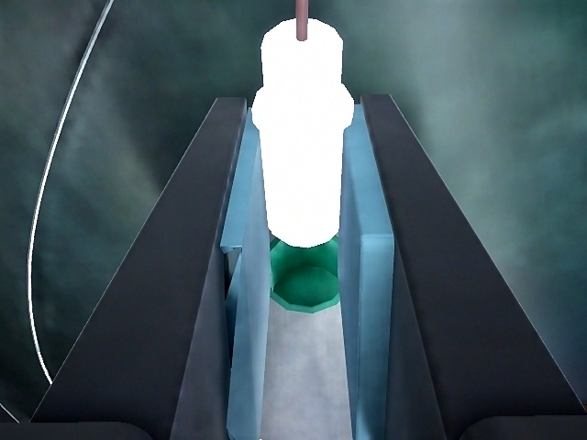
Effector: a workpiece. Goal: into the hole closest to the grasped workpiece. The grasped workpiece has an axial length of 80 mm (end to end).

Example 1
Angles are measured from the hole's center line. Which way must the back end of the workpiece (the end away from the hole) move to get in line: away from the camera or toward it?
Toward it
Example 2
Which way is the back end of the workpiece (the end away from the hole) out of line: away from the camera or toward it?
Away from the camera
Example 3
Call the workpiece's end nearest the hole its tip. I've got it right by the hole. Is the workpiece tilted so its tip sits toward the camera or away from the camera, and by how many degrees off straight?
Tip toward the camera, 9.3°
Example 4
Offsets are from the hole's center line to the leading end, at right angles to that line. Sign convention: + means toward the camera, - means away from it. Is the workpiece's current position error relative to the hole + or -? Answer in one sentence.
The error is -.
